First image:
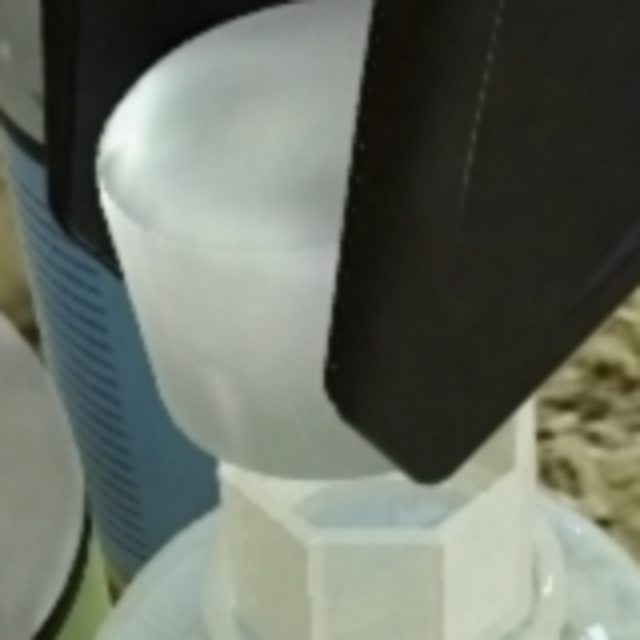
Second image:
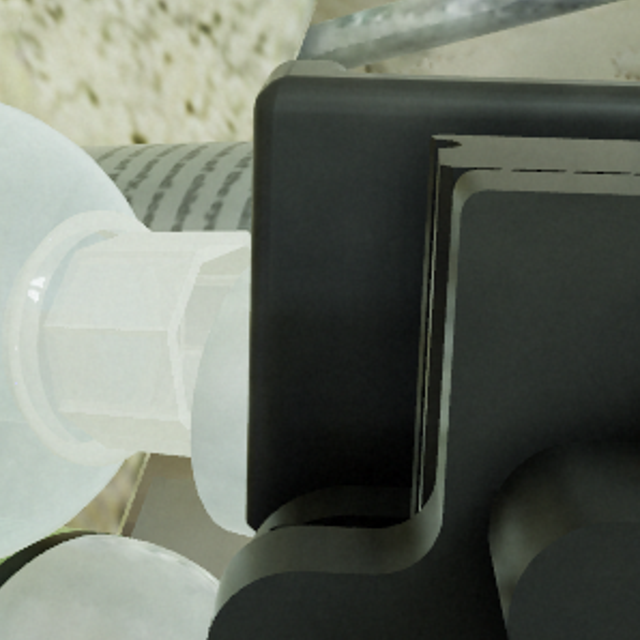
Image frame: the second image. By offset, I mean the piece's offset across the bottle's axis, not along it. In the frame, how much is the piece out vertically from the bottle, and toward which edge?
4.3 mm, toward the bottom edge
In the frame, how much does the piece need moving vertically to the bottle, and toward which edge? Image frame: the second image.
4.3 mm, toward the top edge
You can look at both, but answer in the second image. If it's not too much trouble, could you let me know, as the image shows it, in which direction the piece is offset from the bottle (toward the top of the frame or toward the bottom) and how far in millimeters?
Toward the bottom of the frame, 4.3 mm
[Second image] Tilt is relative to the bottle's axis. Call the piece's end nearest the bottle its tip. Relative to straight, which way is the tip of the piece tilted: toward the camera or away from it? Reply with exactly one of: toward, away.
toward
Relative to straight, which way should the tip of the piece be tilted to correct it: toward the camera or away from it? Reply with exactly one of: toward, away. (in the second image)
away
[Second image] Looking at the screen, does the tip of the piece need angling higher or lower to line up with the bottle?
Lower
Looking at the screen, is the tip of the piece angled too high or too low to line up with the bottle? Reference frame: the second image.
Too high
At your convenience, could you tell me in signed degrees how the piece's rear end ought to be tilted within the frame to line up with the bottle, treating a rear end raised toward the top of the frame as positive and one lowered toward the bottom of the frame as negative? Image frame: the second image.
+7°
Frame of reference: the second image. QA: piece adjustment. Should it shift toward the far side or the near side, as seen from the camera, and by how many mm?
Far side, 0.7 mm
